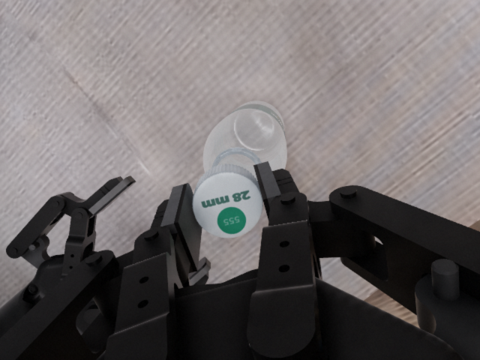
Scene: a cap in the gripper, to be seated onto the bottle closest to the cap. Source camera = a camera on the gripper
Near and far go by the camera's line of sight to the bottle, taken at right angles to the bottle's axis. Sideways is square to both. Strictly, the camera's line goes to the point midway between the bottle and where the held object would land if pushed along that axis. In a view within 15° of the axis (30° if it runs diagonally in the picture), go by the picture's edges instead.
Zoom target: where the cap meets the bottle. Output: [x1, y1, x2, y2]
[150, 140, 280, 270]
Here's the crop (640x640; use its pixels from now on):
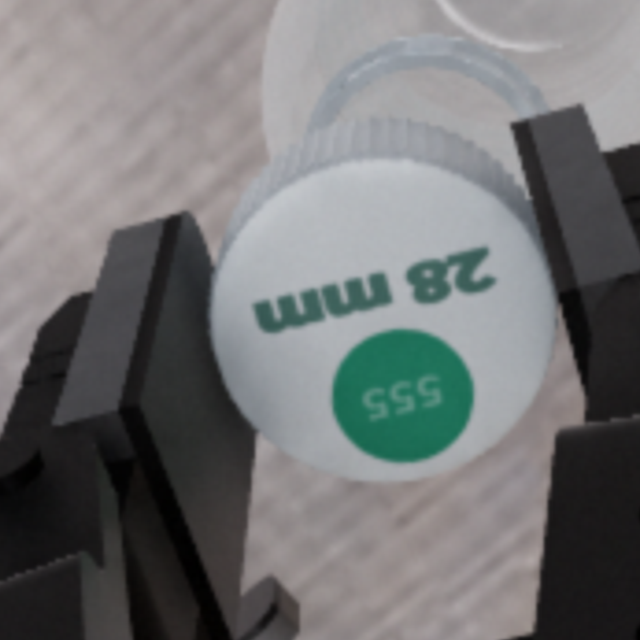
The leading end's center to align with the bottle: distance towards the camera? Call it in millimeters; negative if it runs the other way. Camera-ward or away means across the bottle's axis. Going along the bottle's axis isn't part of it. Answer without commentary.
-2.1
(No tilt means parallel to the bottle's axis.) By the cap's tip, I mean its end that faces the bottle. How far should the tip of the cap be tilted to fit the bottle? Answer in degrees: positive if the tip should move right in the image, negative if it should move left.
+6°
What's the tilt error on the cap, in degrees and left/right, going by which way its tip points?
6° left
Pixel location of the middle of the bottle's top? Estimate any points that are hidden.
[416, 203]
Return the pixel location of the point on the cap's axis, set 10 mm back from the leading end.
[383, 310]
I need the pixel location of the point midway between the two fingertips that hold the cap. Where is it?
[379, 290]
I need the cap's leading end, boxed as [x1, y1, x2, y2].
[219, 115, 550, 432]
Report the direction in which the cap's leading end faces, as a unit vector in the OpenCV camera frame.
[-0.01, -0.24, 0.97]
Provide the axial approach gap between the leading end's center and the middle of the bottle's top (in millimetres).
34.2 mm
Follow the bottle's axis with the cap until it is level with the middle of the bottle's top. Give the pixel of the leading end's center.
[427, 188]
